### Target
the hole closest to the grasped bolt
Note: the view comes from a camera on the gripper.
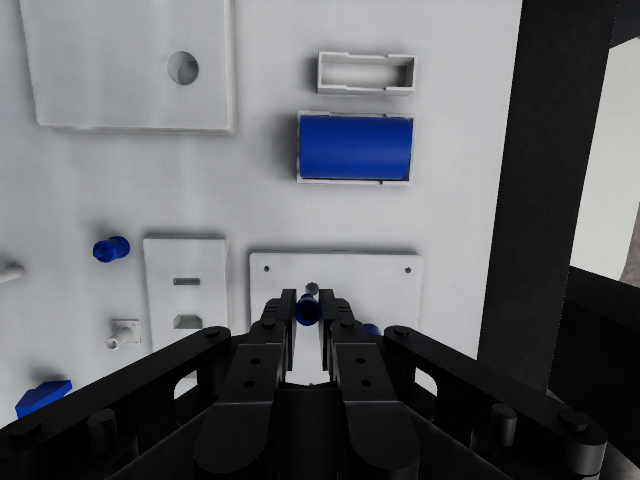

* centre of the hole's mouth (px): (311, 289)
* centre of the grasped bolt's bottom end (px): (307, 300)
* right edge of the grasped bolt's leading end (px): (314, 300)
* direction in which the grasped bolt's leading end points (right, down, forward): [-0.05, -0.02, 1.00]
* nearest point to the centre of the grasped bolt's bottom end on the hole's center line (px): (312, 303)
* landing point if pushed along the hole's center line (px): (307, 286)
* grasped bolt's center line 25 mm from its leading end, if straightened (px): (306, 319)

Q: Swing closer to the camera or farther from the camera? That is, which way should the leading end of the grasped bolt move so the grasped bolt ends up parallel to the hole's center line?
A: closer

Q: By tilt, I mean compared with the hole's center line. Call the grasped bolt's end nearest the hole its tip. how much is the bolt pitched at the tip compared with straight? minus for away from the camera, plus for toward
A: -10°
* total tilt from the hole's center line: 10°
